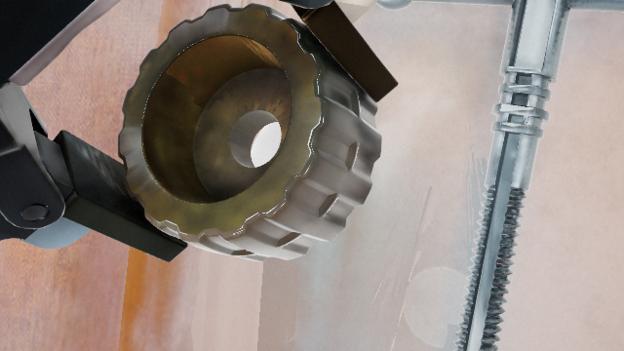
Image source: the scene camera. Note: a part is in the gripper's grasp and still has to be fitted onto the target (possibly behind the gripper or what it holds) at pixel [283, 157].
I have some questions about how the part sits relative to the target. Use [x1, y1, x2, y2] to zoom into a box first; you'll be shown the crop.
[110, 0, 430, 320]
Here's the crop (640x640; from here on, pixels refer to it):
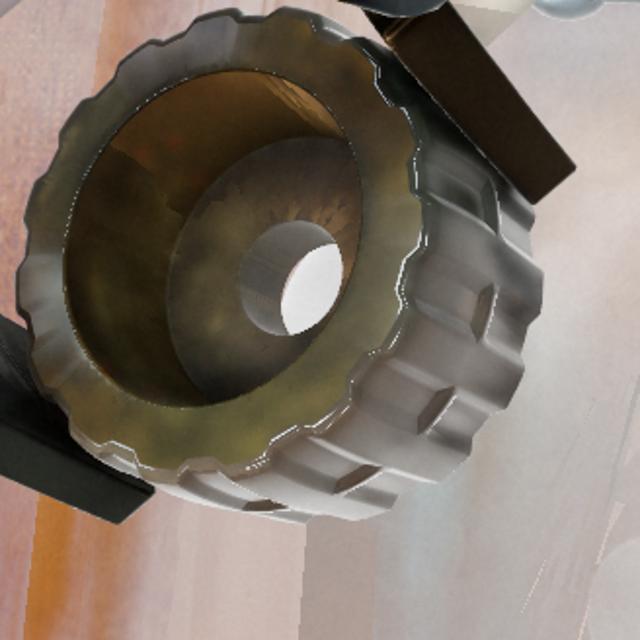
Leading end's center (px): (333, 299)
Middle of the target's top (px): (346, 315)
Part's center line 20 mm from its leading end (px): (257, 260)
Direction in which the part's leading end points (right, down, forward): [0.42, 0.20, 0.88]
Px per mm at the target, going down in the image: 7.0
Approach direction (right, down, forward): [0.40, 0.13, 0.91]
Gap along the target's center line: 9.1 mm
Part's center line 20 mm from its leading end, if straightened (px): (260, 273)
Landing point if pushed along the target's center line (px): (361, 309)
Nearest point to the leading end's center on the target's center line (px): (317, 305)
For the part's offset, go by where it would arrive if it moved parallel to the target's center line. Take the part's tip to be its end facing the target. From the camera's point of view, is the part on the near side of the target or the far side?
The near side.
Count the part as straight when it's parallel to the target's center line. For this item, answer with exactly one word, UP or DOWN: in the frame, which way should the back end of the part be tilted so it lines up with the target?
DOWN
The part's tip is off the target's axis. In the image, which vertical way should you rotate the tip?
Up
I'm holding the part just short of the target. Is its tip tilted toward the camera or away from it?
Toward the camera.
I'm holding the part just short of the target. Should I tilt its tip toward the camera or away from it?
Away from the camera.
